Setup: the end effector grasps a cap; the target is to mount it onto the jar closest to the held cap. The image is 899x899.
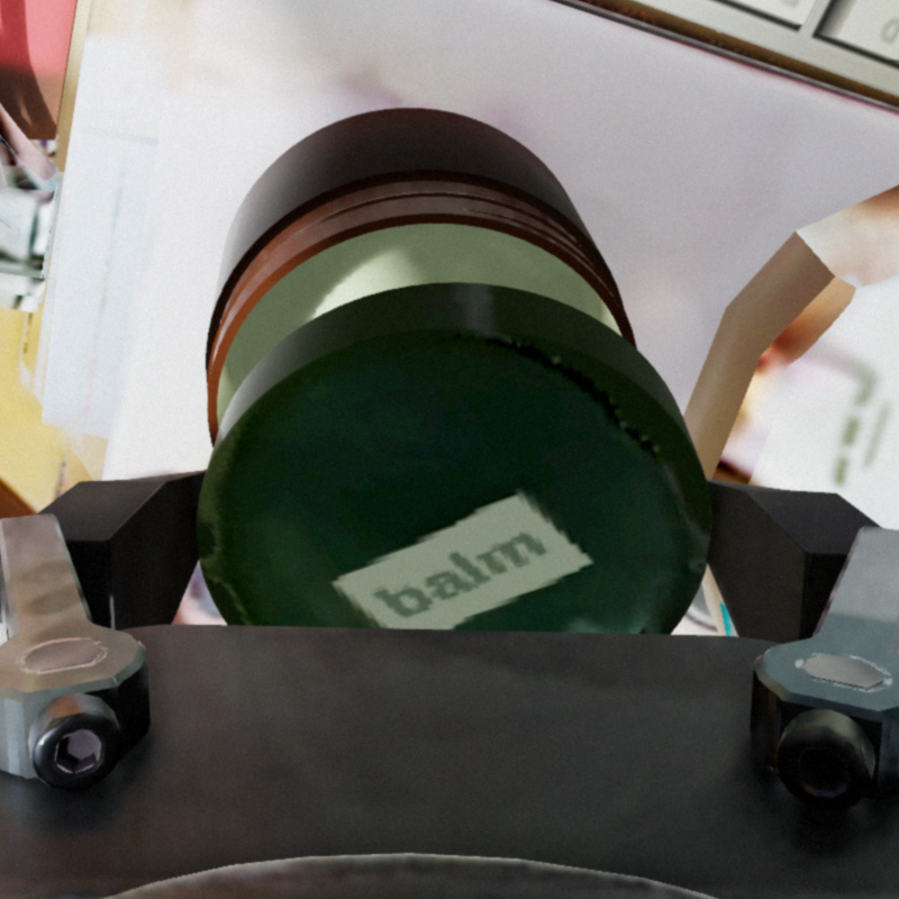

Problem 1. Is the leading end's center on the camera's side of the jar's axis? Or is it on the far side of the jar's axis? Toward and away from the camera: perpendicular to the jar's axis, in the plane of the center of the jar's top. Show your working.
Leading end at [451, 497], jar at [426, 416]
Gap along the axis ≈ 6.4 mm
Pushed straight on, it lands at [447, 474]
Its miss has a component of 60.2 px away from the camera
Scale that way ≈ 4.73 px/mm
Offset = 60.2 / 4.73 = 12.7 mm
Answer: Far side
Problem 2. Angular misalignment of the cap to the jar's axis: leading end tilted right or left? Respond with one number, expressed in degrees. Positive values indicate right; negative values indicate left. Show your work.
Leading end at [451, 497]
10 mm back along its center line: [452, 535]
If it were straight, that would be at [457, 535]
The difference has a component of 5.4 px left
At about 6.18 px/mm, that's 5.4 / 6.18 = 0.9 mm
Its tail end leans asin(0.9 / 10) = 5° that way, so its leading end points right
Answer: 5
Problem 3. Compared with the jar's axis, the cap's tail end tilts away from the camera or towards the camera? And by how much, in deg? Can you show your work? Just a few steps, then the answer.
Leading end at [451, 497]
10 mm back along its center line: [452, 535]
If it were straight, that would be at [457, 535]
The difference has a component of 0.7 px towards the camera
At about 4.73 px/mm, that's 0.7 / 4.73 = 0.1 mm
Its tail end leans asin(0.1 / 10) = 1° that way, so its leading end points away from the camera
Answer: Towards, 1°
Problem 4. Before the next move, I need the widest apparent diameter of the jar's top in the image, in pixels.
434 px
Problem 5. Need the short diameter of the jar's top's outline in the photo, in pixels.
361 px
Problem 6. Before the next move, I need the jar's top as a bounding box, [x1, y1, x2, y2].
[207, 214, 640, 578]
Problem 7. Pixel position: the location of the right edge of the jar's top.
[642, 379]
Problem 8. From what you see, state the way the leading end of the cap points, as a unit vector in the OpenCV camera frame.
[0.01, -0.54, 0.84]
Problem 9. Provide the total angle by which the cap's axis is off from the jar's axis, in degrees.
5°
